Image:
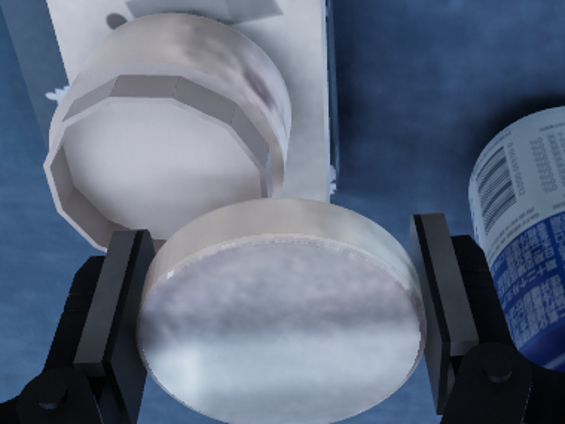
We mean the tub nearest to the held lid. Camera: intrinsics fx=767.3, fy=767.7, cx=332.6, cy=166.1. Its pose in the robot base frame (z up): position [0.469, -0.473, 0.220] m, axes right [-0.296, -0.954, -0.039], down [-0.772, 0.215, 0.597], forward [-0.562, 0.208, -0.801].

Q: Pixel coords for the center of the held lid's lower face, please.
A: [283, 300]

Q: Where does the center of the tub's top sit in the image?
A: [157, 191]

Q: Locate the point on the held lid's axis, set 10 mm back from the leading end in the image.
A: [282, 336]

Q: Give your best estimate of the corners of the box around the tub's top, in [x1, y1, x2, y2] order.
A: [43, 96, 269, 271]

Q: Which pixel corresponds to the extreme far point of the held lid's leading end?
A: [256, 383]

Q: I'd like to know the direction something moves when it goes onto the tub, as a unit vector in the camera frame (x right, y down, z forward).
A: [0.04, -0.60, 0.80]

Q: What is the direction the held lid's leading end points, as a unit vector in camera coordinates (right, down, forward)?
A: [-0.04, -0.61, 0.79]

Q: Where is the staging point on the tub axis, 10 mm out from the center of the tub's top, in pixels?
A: [147, 219]

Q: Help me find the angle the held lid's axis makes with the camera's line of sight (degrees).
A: 47 degrees

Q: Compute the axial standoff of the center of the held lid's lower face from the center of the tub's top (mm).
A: 22.8 mm

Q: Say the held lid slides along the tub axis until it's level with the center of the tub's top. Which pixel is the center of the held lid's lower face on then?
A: [292, 229]

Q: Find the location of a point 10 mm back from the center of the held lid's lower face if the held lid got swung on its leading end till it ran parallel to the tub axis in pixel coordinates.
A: [278, 336]

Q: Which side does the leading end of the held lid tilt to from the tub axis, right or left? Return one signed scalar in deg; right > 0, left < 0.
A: -5

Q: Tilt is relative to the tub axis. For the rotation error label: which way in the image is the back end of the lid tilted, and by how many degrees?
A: Right, 5°

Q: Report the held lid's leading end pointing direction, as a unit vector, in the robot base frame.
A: [0.03, 0.08, -1.00]

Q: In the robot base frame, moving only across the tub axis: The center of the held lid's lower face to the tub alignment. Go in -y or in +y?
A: +y

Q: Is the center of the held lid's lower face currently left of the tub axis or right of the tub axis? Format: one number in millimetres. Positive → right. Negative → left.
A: 32.3

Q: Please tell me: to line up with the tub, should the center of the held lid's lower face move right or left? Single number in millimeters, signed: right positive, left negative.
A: -32.3

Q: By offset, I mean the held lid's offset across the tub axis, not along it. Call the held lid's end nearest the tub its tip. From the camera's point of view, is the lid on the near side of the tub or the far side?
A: The far side.

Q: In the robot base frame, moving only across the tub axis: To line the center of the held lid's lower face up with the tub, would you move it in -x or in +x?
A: +x

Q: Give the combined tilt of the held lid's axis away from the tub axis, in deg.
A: 5 degrees
